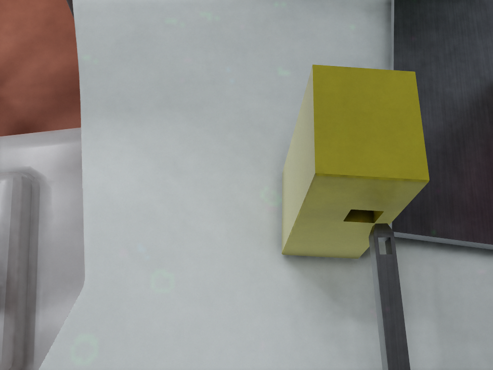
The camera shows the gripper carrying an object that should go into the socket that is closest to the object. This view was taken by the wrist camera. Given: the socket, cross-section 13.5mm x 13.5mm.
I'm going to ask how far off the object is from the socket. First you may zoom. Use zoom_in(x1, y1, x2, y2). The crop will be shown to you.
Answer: zoom_in(300, 170, 450, 320)
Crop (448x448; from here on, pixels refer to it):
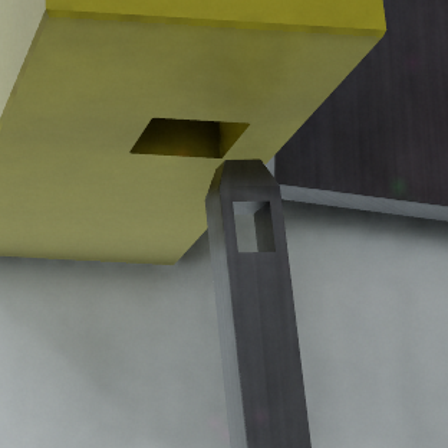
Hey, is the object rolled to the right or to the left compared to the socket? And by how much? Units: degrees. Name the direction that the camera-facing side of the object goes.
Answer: 4° left
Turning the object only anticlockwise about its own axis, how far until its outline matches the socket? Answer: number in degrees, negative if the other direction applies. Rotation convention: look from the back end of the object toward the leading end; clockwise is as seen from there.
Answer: -4
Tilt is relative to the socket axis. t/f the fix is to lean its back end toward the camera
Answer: true
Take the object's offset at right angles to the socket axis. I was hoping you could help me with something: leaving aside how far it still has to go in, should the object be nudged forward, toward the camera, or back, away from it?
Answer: back
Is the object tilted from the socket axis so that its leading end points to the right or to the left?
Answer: left
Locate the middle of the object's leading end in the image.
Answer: (238, 163)
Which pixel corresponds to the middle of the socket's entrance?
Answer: (188, 138)
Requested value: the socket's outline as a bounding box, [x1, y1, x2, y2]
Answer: [128, 117, 251, 158]
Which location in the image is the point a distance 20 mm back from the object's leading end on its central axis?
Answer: (255, 314)
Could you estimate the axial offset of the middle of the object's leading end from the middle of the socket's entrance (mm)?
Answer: 5.7
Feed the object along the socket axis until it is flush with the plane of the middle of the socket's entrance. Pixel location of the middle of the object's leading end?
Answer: (235, 123)
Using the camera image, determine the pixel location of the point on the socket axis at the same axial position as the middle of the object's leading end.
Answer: (190, 177)
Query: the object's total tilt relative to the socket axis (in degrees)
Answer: 8
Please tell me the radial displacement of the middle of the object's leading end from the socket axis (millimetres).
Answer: 7.8
